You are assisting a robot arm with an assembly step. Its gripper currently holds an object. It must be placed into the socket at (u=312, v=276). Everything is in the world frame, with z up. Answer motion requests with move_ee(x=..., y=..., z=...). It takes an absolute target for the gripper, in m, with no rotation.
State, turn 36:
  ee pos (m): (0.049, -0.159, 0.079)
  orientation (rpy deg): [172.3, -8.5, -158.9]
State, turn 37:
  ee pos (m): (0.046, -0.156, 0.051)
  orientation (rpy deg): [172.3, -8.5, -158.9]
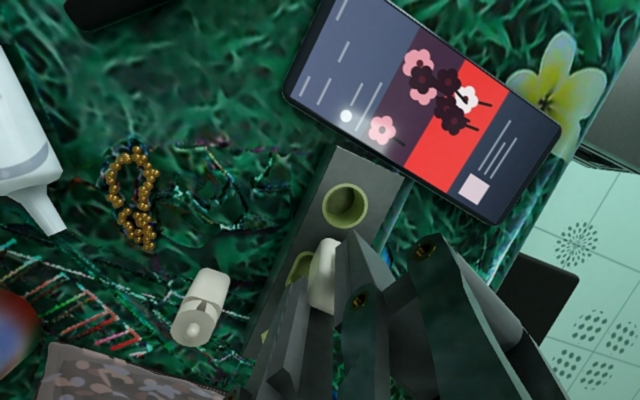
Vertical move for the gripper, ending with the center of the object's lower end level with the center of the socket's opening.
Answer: move_ee(x=0.046, y=-0.156, z=0.048)
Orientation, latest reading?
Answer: [172.3, -8.5, -158.9]
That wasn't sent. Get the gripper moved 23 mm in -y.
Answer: move_ee(x=0.046, y=-0.179, z=0.051)
